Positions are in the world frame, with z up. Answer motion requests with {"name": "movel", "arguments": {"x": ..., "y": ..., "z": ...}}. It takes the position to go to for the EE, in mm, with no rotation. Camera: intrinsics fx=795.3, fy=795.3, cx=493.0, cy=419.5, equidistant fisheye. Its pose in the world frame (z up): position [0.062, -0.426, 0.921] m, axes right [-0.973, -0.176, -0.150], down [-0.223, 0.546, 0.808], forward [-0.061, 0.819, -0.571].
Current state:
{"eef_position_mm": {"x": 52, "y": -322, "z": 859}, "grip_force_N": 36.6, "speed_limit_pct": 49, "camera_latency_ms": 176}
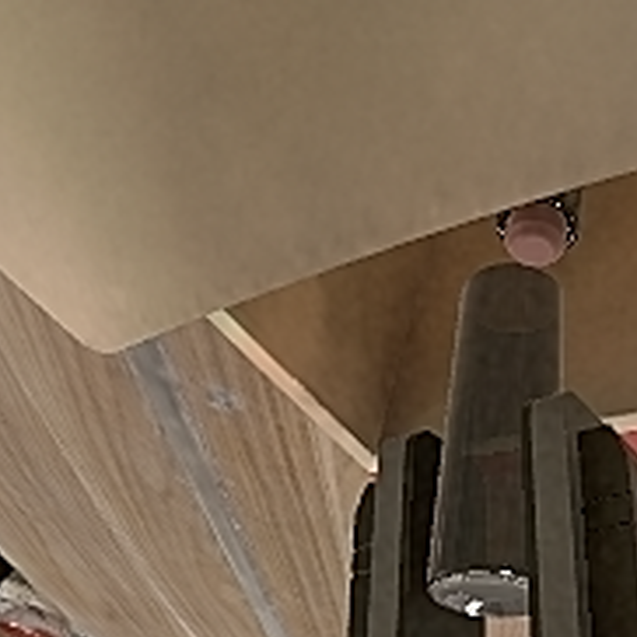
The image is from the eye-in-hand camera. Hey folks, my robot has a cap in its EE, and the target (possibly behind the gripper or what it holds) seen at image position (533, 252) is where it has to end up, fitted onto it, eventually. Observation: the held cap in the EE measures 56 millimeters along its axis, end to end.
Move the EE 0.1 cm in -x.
{"name": "movel", "arguments": {"x": 51, "y": -322, "z": 859}}
